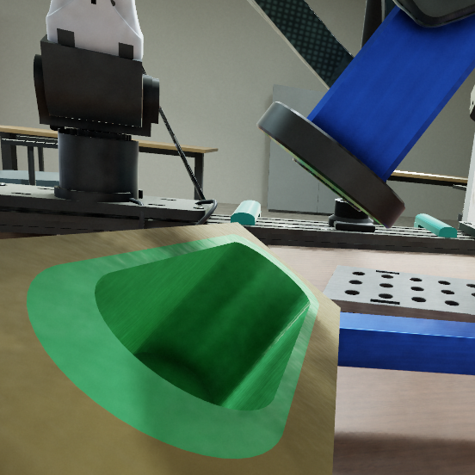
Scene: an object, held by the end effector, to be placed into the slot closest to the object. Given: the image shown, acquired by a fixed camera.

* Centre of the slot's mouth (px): (247, 294)
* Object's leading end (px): (326, 184)
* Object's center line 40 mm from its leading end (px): (448, 28)
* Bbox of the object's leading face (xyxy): [255, 125, 388, 230]
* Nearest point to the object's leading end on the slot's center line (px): (337, 194)
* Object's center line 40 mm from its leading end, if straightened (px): (457, 38)
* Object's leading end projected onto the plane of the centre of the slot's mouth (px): (237, 282)

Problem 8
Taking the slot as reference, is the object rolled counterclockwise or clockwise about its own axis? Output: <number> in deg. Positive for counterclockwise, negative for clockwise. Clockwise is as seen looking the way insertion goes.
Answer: 4

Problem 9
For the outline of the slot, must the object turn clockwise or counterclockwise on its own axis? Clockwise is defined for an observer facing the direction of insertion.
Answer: Clockwise

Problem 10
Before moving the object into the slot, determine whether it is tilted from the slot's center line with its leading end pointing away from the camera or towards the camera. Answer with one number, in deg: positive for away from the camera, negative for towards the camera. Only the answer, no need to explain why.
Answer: 1

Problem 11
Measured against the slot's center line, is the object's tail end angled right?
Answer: No

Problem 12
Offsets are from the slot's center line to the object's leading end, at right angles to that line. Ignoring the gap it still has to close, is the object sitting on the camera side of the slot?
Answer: No
